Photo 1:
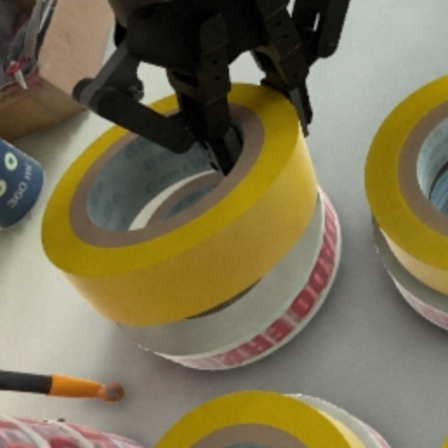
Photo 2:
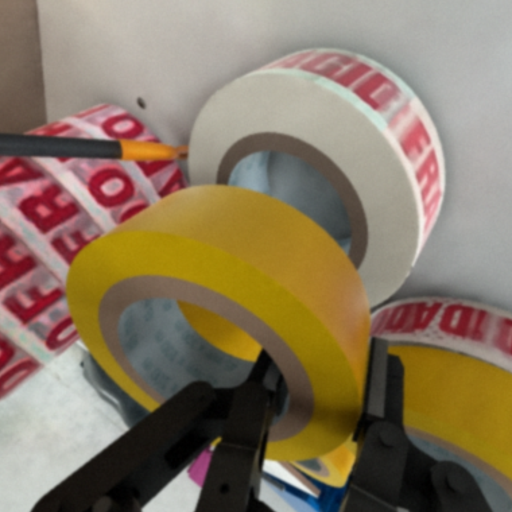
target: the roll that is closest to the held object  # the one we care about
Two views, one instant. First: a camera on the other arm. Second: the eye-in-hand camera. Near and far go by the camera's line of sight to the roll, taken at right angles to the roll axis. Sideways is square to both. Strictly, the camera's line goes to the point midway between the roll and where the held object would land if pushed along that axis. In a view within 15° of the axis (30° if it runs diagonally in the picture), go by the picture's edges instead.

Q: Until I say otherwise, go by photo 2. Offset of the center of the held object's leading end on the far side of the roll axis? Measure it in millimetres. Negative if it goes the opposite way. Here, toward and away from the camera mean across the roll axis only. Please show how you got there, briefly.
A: Photo 2: leading end at (239, 309), roll at (283, 223)
Photo 1: leading end at (192, 222), roll at (205, 241)
Let g be the gap along the axis, d the offset away from photo 2's camera, and s the offset to the right in photo 2
s ≈ 14.4 mm
In photo 2 it looks 46.3 mm out along the axis: 0.73 g + 0.68 d - 0.04 s = 46.3
In photo 1 it looks 12.3 mm out along the axis: 0.58 g - 0.68 d - 0.46 s = 12.3
Solving: g = 50.2 mm, d = 15.0 mm
Final answer: 15.0
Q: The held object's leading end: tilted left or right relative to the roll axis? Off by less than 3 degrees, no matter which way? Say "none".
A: left
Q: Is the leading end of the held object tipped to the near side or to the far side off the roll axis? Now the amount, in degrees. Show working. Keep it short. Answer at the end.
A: If it were straight, the held object would be seen about 64° from end-on
It's seen about 47° from end-on
Its back end leans 64 - 47 = 17° to the near side, so its leading end points to the far side
Final answer: 17 degrees to the far side
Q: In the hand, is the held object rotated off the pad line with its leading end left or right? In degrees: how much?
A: 0 degrees
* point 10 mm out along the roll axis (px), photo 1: (198, 235)
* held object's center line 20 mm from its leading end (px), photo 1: (179, 197)
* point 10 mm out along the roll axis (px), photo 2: (273, 233)
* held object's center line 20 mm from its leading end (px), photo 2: (222, 336)
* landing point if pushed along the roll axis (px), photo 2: (289, 253)
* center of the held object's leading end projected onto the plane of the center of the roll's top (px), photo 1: (231, 254)
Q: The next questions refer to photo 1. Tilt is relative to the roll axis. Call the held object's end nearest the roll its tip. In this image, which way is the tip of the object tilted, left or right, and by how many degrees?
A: Left, 14 degrees
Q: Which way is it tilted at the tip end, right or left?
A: left
